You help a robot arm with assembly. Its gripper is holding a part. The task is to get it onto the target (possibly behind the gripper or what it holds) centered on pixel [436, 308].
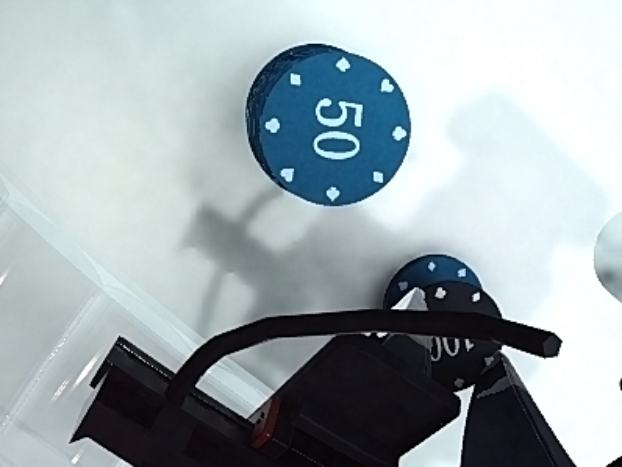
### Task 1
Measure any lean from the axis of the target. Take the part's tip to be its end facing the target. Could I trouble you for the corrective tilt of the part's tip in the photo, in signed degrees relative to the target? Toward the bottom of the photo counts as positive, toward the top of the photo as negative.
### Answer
-3°
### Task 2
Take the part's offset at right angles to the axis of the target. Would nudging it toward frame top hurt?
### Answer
No
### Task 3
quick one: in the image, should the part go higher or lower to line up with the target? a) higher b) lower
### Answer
a
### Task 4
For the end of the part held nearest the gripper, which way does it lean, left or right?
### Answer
left
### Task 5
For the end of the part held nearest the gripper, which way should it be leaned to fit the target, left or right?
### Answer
right
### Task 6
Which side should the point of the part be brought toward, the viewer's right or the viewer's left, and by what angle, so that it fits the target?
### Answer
The viewer's left, 4°
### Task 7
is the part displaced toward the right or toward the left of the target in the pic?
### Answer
toward the left
